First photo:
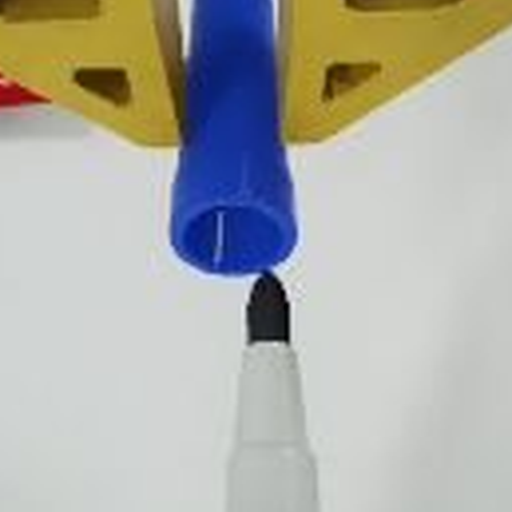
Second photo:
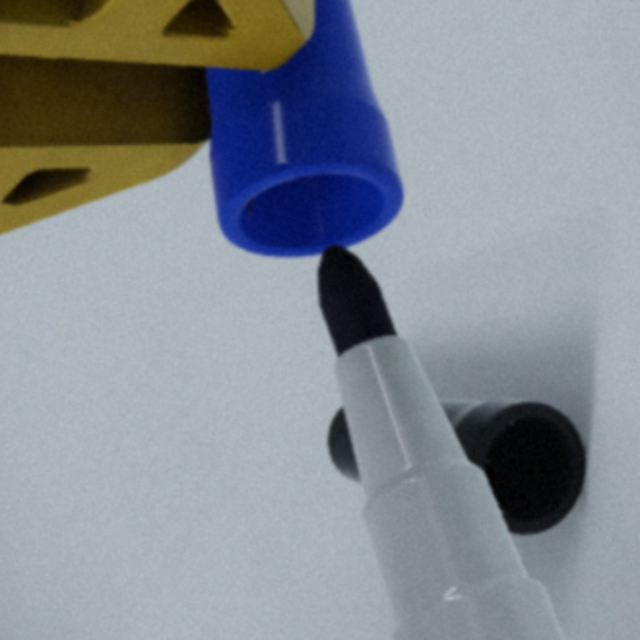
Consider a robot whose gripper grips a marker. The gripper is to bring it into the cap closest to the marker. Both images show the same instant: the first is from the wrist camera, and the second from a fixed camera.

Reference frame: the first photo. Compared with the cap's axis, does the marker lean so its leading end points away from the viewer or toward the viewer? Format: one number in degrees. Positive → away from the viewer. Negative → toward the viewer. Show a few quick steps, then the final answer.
If it were straight, the marker would be seen about 54° from end-on
It's seen about 66° from end-on
Its rear end leans 66 - 54 = 12° away from the viewer, so its leading end points toward the viewer
Final answer: -12

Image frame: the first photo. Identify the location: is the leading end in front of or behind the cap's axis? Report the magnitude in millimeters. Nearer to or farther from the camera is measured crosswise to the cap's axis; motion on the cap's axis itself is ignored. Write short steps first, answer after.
The first photo: leading end at (267, 271), cap at (233, 240)
The second photo: leading end at (331, 247), cap at (312, 212)
Let g be the gap along the axis, d the offset away from the first photo's camera, and s the offset to the right in the first photo
s ≈ 3.6 mm
In the first photo it looks 3.1 mm out along the axis: 0.79 g + 0.61 d - 0.01 s = 3.1
In the second photo it looks 0.9 mm across the axis (right is positive): 0.79 d + 0.62 s = 0.9
Solving: g = 5.3 mm, d = -1.7 mm
Final answer: in front, 1.7 mm

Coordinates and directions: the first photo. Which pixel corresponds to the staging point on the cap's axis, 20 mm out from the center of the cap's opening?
(233, 406)

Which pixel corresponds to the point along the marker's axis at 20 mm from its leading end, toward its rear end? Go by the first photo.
(271, 460)

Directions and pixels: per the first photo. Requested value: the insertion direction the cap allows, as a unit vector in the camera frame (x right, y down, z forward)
[-0.02, -0.92, 0.38]

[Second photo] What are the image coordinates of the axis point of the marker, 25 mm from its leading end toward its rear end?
(446, 559)

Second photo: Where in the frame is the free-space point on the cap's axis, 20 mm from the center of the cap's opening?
(356, 453)

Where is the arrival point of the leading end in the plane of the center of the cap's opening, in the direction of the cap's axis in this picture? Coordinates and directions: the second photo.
(320, 185)

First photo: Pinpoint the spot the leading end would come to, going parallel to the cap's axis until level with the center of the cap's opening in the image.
(266, 230)
